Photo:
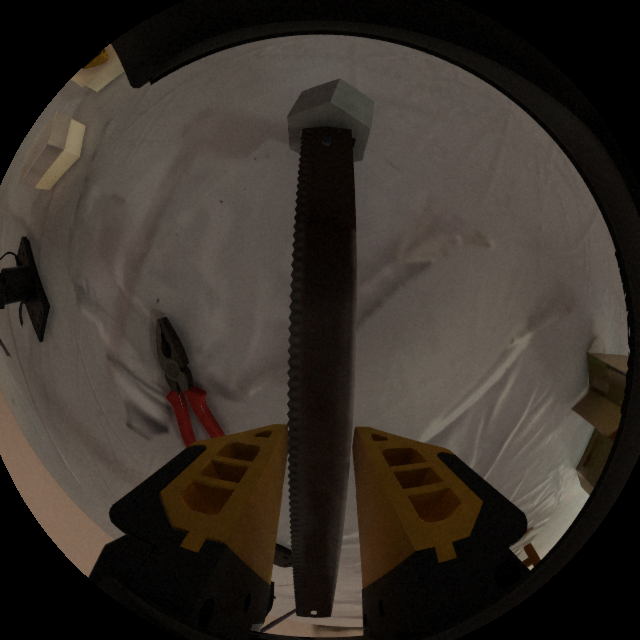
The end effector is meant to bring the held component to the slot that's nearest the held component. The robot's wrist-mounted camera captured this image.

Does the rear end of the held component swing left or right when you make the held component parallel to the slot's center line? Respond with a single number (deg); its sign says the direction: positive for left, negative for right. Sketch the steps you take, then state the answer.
Leading end at x=327, y=127
50 mm back along its center line: x=325, y=199
If it were straight, that would be at x=306, y=191
The difference has a component of 21.4 px right
At about 2.36 px/mm, that's 21.4 / 2.36 = 9.1 mm
Its rear end leans asin(9.1 / 50) = 10° that way, so its leading end points left
Answer: +10
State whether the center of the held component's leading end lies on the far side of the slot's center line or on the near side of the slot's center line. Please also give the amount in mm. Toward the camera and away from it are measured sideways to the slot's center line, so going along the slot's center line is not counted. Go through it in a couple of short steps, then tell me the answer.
Leading end at x=327, y=127, slot at x=327, y=138
Gap along the axis ≈ 1.6 mm
Pushed straight in, it lands at x=327, y=125
Its miss has a component of 12.2 px to the near side
Scale that way ≈ 1.34 px/mm
Offset = 12.2 / 1.34 = 9.1 mm
Answer: Near side, 9.1 mm
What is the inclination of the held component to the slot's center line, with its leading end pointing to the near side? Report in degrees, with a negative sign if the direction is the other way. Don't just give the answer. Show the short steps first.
Leading end at x=327, y=127
50 mm back along its center line: x=325, y=199
If it were straight, that would be at x=306, y=191
The difference has a component of 4.1 px to the far side
At about 1.4 px/mm, that's 4.1 / 1.4 = 2.9 mm
Its rear end leans asin(2.9 / 50) = 3° that way, so its leading end points to the near side
Answer: +3
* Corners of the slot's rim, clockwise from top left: x=299, y=130, x=355, y=138, x=354, y=147, x=299, y=139
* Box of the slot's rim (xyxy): [299, 130, 355, 147]
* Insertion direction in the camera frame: [0.19, -0.97, 0.16]
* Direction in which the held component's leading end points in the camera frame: [0.03, -1.00, 0.07]
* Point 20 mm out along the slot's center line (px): x=320, y=159
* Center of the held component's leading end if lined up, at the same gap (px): x=326, y=139
